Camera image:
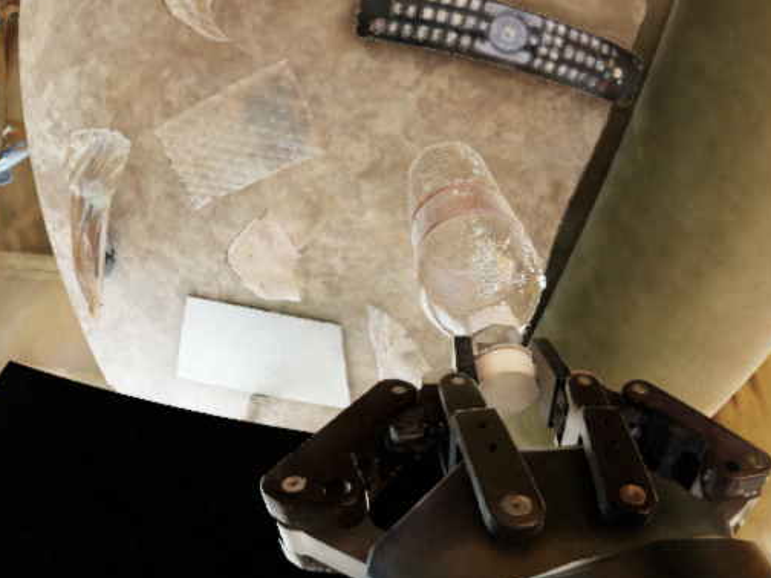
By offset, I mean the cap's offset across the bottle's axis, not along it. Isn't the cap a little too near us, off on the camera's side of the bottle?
No
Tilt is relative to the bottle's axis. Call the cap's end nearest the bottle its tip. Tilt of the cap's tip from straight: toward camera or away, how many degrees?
Away, 5°
